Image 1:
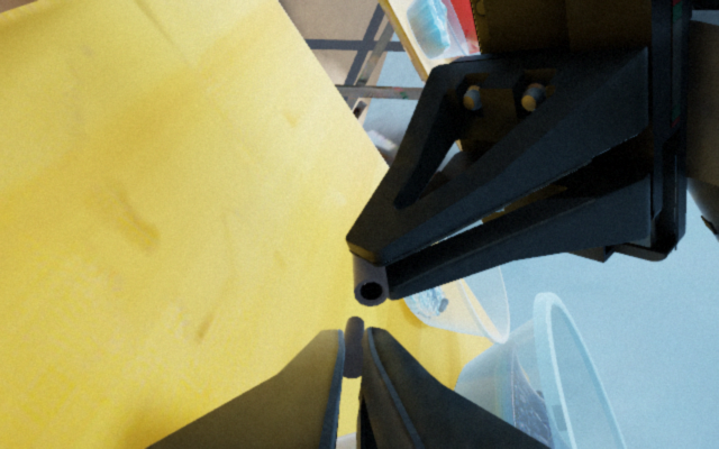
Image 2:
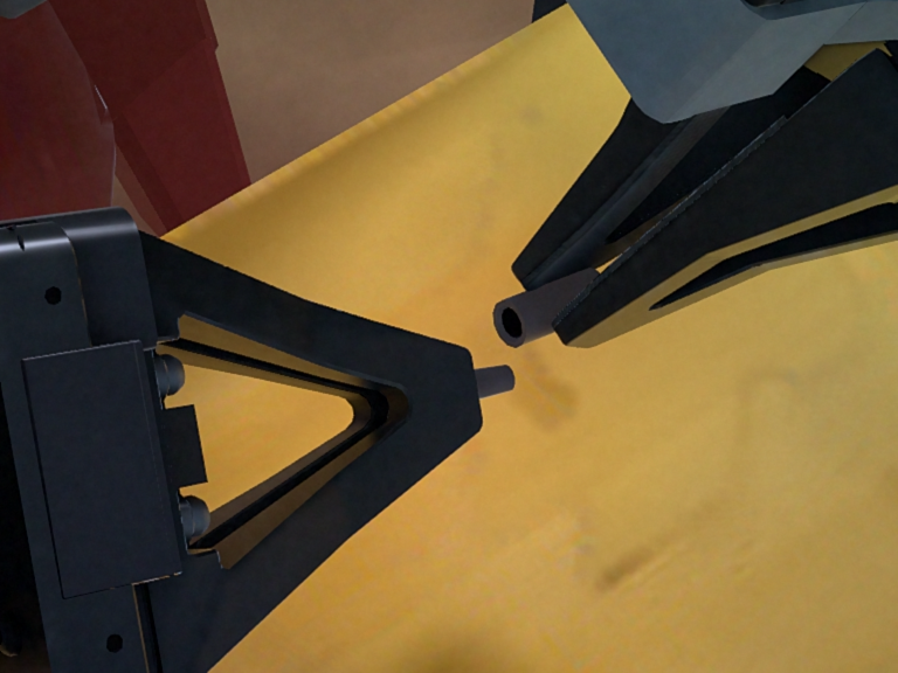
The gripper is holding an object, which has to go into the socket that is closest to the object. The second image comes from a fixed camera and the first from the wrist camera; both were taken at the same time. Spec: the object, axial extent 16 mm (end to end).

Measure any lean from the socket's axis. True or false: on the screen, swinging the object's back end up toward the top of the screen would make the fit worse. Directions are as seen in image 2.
True
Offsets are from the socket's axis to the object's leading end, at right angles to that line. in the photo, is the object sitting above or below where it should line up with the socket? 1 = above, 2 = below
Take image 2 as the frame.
2
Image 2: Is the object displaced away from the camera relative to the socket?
Yes
